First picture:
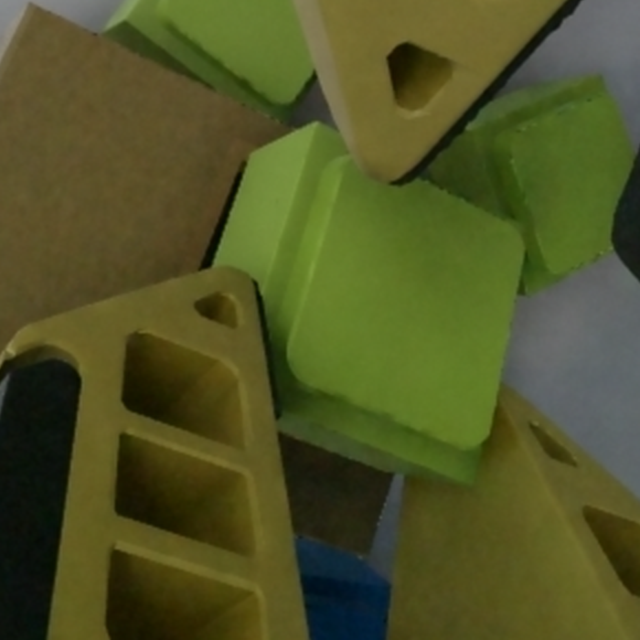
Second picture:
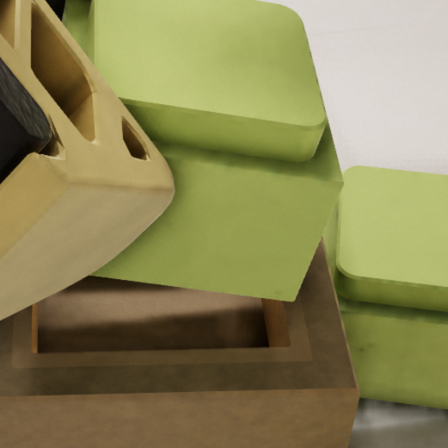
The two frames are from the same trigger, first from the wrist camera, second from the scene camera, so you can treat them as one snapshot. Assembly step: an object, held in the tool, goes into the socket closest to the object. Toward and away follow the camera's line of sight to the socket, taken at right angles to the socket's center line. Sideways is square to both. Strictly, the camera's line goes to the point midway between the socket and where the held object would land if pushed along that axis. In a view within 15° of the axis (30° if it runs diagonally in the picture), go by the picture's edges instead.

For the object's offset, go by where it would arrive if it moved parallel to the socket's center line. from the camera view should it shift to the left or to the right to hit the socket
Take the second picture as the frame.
to the left

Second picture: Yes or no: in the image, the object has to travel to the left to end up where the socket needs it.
Yes

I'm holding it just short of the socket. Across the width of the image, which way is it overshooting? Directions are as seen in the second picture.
To the right.

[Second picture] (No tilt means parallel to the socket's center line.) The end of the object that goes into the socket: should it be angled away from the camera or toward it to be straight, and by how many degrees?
Away from the camera, 1.9°

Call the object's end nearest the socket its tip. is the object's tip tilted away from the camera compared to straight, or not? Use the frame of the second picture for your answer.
no

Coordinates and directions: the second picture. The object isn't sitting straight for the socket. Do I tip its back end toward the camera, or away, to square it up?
Toward

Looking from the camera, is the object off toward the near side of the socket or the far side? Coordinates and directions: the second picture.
Far side

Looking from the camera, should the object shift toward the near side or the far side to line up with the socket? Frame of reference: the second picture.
Near side

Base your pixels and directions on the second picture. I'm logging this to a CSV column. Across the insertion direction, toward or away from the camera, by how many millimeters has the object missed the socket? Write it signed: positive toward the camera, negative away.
-1.8

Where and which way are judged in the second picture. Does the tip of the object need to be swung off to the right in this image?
Yes.

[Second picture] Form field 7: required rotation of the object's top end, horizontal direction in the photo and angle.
Left, 10.9°
